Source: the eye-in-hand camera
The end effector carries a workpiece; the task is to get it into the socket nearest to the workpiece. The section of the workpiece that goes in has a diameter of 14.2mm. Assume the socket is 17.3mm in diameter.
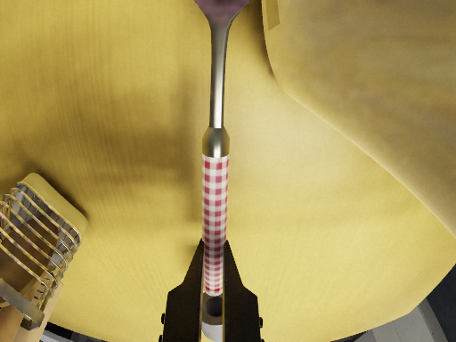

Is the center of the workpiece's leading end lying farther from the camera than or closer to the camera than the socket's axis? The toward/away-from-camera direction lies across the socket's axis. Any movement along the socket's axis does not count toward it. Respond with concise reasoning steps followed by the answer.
Leading end at x=214, y=288, socket at x=216, y=306
Gap along the axis ≈ 22.8 mm
Pushed straight in, it lands at x=216, y=303
Its miss has a component of 3.4 px farther from the camera
Scale that way ≈ 1.15 px/mm
Offset = 3.4 / 1.15 = 3.0 mm
=> Farther
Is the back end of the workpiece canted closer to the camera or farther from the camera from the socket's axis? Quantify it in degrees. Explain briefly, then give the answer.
If it were straight, the workpiece would be seen about 31° from end-on
It's seen about 30° from end-on
Its back end leans 31 - 30 = 1° closer to the camera, so its leading end points farther from the camera
=> Closer, 1°
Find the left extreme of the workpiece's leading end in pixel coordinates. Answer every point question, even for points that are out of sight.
x=203, y=289
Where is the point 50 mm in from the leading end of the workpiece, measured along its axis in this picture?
x=214, y=238
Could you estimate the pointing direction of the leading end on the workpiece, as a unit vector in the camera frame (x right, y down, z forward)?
[-0.05, 0.87, 0.49]
